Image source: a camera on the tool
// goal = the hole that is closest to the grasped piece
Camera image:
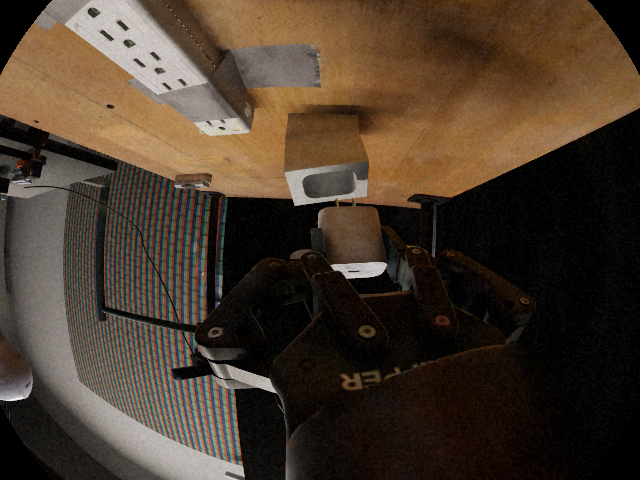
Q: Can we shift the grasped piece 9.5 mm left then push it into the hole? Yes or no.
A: No. Tilt the grasped piece's back end 3.4 degrees closer to the camera, pivoting on its leading end. Roll it 8.2 degrees counterclockwise, as seen from its back end. Then make that move, and guide it straight in.
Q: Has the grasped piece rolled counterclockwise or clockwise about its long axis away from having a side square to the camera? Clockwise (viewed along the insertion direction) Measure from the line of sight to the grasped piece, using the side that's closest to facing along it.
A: clockwise
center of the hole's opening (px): (329,184)
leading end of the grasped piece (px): (344,199)
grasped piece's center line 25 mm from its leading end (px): (348,227)
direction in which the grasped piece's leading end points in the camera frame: [-0.05, -0.88, 0.47]
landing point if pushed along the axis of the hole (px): (341,182)
